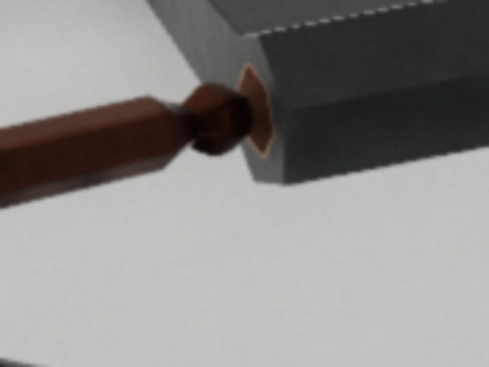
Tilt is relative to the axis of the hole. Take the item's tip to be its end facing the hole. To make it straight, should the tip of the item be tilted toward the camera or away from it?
The tip should be tilted 21.8° toward the camera.
